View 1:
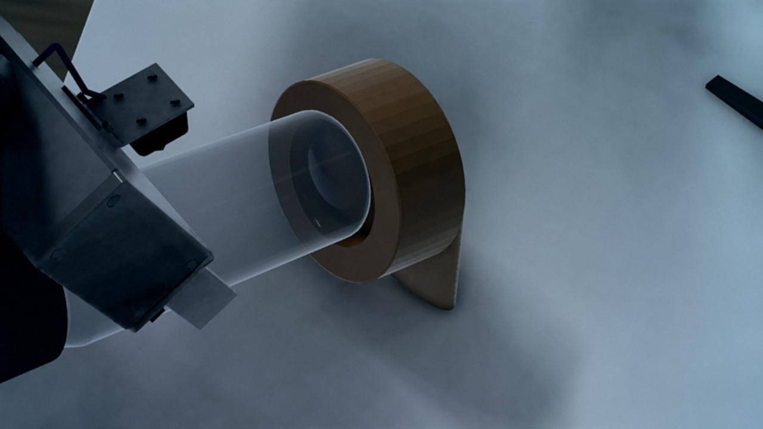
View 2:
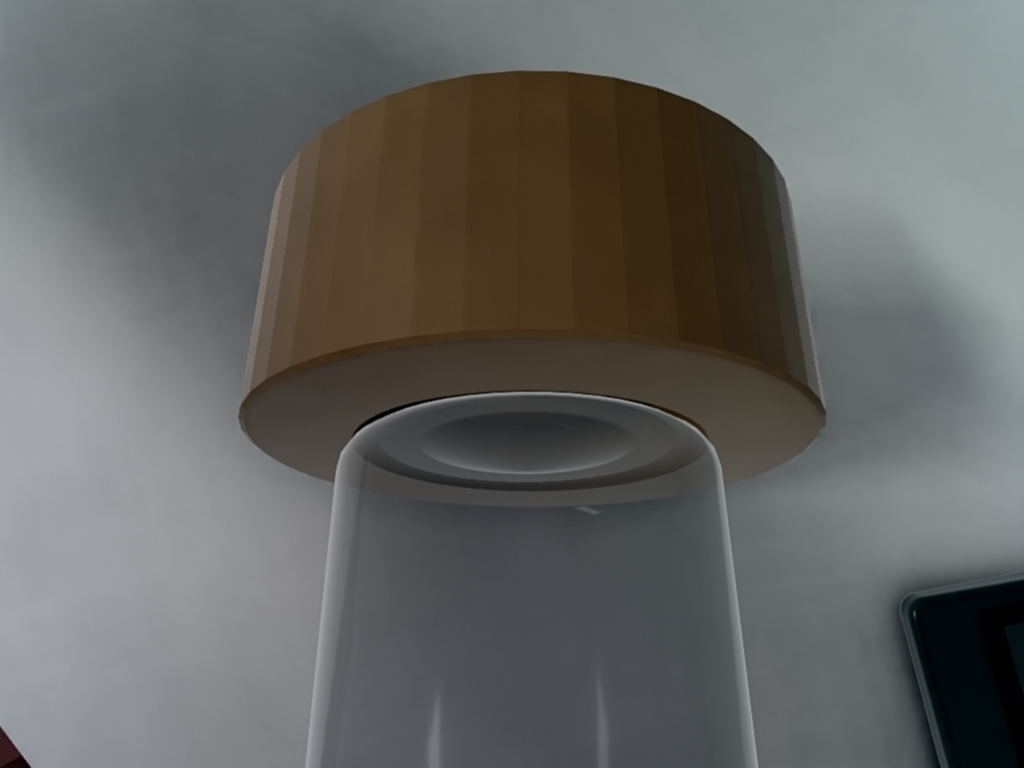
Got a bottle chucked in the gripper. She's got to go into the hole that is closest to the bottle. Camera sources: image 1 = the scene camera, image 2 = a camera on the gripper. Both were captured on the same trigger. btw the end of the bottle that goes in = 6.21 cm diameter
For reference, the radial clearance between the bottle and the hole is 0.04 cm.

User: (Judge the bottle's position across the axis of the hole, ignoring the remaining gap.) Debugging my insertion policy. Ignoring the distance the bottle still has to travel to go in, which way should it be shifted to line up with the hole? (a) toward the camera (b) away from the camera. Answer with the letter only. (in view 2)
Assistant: b
